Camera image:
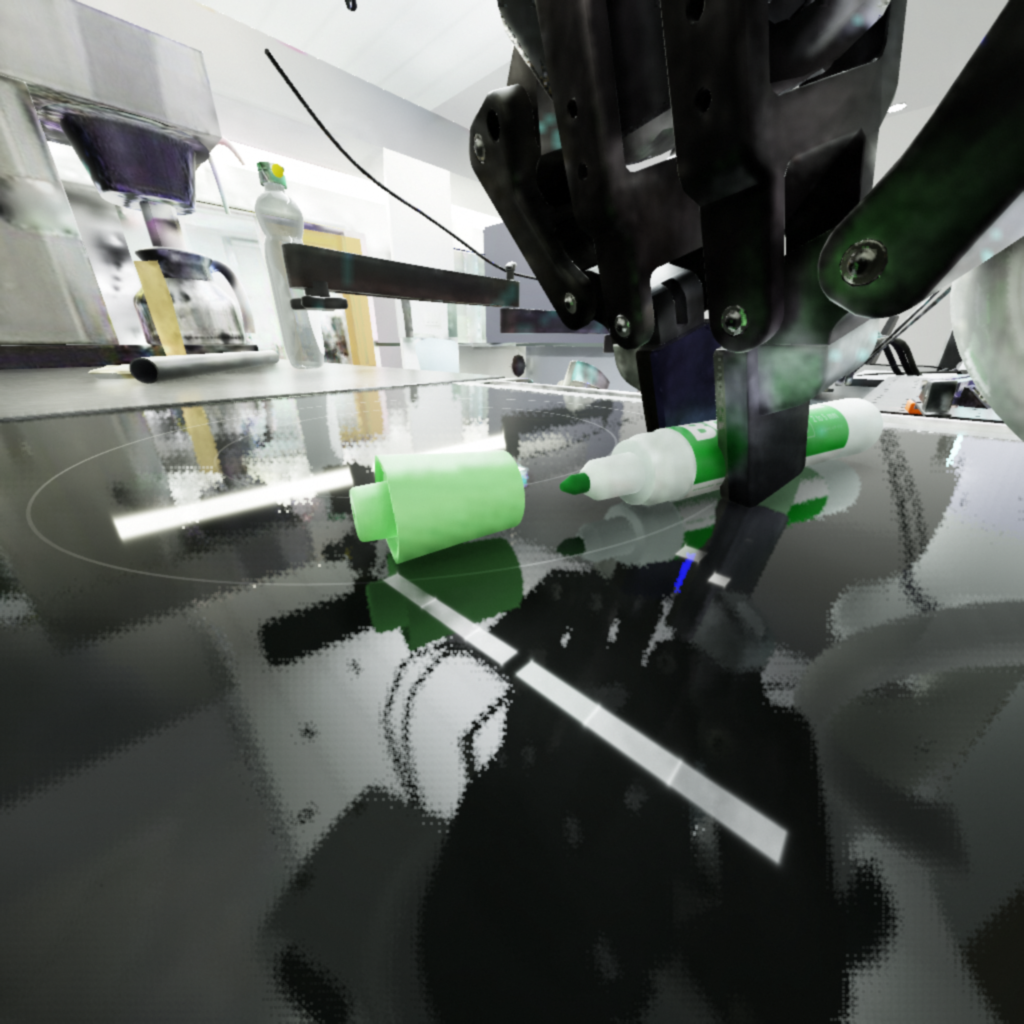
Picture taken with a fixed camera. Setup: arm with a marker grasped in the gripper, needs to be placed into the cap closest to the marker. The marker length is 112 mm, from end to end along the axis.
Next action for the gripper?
It's lined up and straight, so slide it straight in.
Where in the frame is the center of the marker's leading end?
(561, 487)
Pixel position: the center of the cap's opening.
(506, 489)
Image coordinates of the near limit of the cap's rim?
(522, 485)
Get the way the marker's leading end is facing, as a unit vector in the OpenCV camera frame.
[-0.89, 0.20, -0.41]
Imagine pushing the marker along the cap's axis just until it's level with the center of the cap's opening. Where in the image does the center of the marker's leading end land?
(506, 497)
